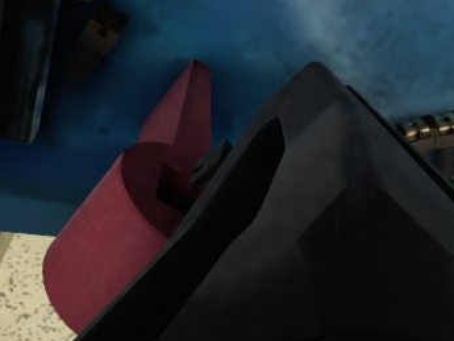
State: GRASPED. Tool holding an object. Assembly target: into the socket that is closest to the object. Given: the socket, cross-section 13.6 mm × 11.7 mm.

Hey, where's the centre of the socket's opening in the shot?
(189, 196)
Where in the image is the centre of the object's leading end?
(211, 193)
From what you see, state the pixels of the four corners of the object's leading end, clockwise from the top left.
(196, 162), (234, 198), (228, 224), (186, 187)
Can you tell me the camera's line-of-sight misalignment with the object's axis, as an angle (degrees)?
60.9
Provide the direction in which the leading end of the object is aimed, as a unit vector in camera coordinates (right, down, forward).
[-0.74, 0.64, 0.22]
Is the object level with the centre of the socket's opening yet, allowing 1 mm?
No
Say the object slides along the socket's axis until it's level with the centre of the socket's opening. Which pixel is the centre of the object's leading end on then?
(195, 212)
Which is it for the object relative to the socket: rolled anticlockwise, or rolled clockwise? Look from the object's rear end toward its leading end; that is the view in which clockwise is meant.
Clockwise
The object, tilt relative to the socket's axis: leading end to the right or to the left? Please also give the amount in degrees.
9.2 degrees left
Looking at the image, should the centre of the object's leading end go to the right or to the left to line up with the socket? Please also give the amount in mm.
2.8 mm left
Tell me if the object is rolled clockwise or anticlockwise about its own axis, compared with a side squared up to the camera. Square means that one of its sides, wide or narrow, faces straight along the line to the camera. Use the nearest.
Anticlockwise
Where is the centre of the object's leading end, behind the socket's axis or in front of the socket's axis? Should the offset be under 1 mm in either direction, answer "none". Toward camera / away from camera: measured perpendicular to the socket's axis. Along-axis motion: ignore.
In front
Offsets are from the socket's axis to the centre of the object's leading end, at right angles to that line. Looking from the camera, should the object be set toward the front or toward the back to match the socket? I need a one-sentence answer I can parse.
It should be set toward the back.
